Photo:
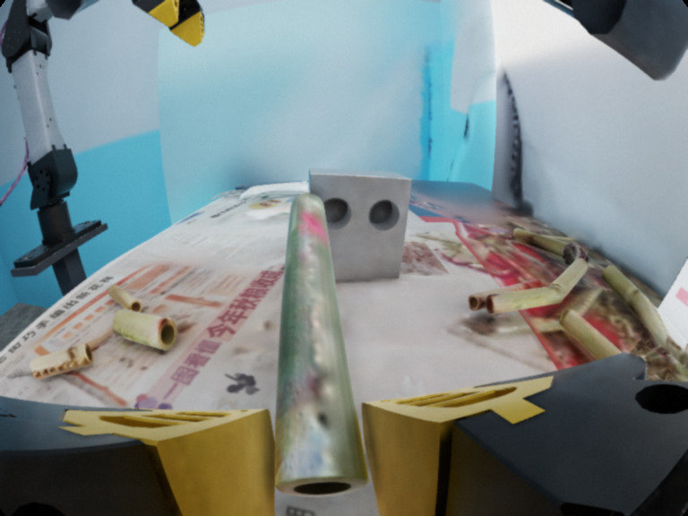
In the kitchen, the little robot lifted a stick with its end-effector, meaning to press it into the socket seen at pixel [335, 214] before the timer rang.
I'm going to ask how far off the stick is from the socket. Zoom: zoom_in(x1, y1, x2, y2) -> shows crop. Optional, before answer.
zoom_in(220, 150, 370, 300)
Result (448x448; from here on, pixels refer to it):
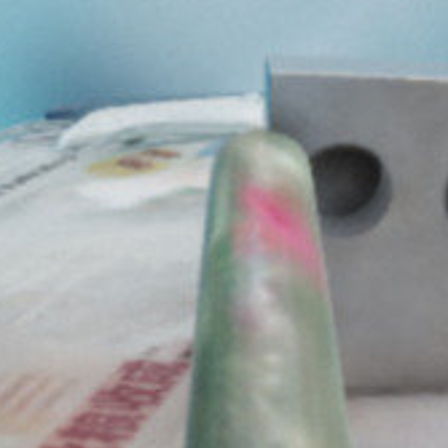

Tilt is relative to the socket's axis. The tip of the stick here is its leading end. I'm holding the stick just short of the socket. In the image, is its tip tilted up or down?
Up

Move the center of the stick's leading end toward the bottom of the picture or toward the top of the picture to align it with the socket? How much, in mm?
8 mm down

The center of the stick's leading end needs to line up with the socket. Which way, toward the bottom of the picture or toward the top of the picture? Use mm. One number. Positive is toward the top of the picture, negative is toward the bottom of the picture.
-8

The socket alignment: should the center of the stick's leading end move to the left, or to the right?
Right

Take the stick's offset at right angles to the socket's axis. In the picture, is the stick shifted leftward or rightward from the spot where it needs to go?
It's shifted leftward.
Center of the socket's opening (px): x=343, y=191
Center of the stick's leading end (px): x=260, y=175
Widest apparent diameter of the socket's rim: 99 px
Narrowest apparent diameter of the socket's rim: 94 px
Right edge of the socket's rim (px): x=392, y=190
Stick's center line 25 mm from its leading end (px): x=261, y=224
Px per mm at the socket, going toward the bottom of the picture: 4.0
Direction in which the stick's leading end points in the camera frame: [-0.12, -0.53, 0.84]
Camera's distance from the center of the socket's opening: 21.1 cm
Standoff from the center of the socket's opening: 15 mm
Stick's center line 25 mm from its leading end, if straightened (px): x=262, y=204
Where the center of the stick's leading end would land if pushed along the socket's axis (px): x=259, y=160
